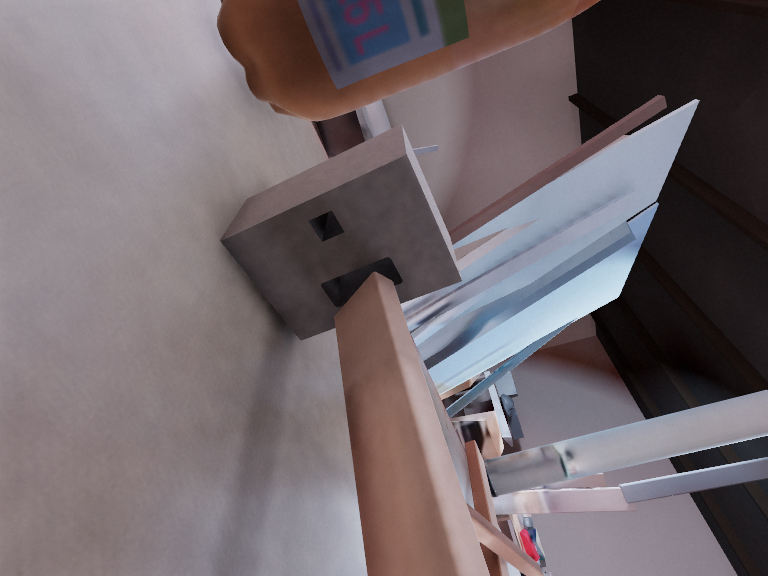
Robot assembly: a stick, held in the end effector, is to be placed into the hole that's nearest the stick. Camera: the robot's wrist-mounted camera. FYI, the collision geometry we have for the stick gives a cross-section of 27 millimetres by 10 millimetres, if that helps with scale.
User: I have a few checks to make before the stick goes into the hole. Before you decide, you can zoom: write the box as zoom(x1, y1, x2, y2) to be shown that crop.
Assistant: zoom(170, 166, 580, 576)
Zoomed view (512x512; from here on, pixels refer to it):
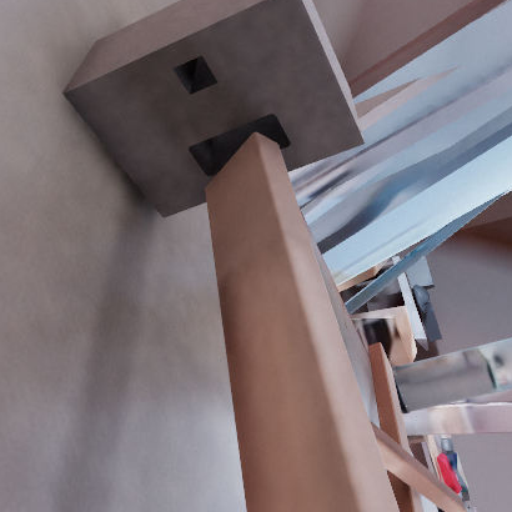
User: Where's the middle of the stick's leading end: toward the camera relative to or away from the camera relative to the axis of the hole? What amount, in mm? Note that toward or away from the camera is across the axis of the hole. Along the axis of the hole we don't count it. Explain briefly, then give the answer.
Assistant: Leading end at (241, 167), hole at (239, 146)
Gap along the axis ≈ 4.3 mm
Pushed straight in, it lands at (241, 159)
Its miss has a component of 12.7 px away from the camera
Scale that way ≈ 2.52 px/mm
Offset = 12.7 / 2.52 = 5.0 mm
So: Away, 5.0 mm
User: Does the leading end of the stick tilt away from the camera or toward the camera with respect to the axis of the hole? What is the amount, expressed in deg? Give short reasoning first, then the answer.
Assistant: If it were straight, the stick would be seen about 38° from end-on
It's seen about 40° from end-on
Its rear end leans 40 - 38 = 2° away from the camera, so its leading end points toward the camera
So: Toward, 2°
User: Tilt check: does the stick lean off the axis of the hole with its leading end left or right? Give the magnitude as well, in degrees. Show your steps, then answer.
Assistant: Leading end at (241, 167)
50 mm back along its center line: (270, 297)
If it were straight, that would be at (234, 296)
The difference has a component of 36.1 px right
At about 4.18 px/mm, that's 36.1 / 4.18 = 8.6 mm
Its rear end leans asin(8.6 / 50) = 10° that way, so its leading end points left
So: Left, 10°
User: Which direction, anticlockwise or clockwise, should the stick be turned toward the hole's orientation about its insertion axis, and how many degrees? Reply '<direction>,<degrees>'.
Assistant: clockwise,26
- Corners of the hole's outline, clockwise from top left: (186, 147), (274, 112), (291, 145), (207, 177)
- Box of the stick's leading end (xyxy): [203, 130, 279, 200]
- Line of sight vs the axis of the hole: 36°
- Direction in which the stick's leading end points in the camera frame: [-0.18, -0.60, 0.78]
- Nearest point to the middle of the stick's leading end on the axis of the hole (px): (238, 154)
